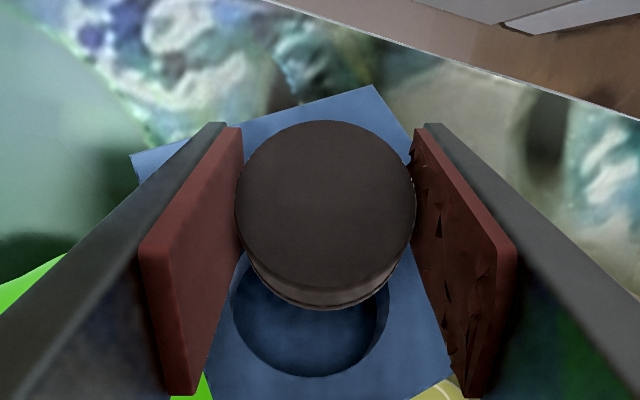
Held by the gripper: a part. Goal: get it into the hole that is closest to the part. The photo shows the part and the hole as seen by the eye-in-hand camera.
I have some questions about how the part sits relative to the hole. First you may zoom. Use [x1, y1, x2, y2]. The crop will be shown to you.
[110, 20, 490, 400]
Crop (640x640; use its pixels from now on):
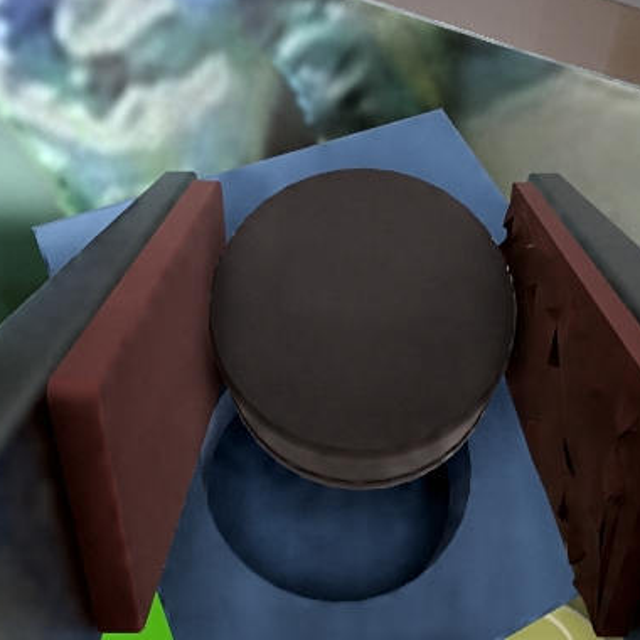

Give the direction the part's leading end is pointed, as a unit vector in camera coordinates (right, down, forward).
[0.00, 0.38, 0.93]

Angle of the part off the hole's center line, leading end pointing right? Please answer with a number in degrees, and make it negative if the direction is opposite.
4

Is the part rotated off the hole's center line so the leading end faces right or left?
right

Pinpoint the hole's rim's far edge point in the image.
(372, 342)

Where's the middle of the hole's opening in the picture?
(338, 457)

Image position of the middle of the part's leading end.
(360, 356)

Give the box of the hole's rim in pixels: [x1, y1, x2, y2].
[201, 337, 470, 601]

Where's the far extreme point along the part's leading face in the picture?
(393, 242)

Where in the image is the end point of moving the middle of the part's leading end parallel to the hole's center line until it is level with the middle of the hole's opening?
(354, 376)

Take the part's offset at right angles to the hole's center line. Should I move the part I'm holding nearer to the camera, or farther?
I should move it nearer.

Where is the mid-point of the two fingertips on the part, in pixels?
(361, 267)

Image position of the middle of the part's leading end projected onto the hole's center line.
(344, 440)

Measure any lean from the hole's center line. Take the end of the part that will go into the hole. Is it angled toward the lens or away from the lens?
Away from the lens

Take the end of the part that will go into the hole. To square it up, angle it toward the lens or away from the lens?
Toward the lens

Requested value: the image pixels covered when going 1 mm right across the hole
7.9
